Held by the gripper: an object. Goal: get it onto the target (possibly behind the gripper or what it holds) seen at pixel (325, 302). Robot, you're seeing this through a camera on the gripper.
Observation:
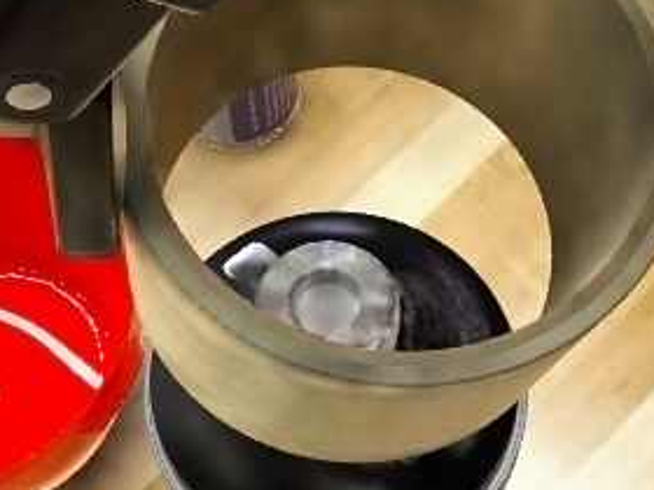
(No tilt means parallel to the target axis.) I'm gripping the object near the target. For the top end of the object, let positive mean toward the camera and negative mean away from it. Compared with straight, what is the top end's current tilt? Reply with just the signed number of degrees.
7
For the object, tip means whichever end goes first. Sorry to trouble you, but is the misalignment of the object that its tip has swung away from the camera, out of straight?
Yes
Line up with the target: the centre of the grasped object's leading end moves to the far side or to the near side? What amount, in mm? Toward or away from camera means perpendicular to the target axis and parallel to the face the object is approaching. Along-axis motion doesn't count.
3.4 mm to the far side
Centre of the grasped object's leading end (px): [350, 245]
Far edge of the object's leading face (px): [345, 41]
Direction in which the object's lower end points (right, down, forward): [0.06, 0.24, 0.97]
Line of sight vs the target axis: 24°
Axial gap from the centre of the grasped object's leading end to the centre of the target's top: 27.2 mm
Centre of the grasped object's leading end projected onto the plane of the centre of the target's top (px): [351, 320]
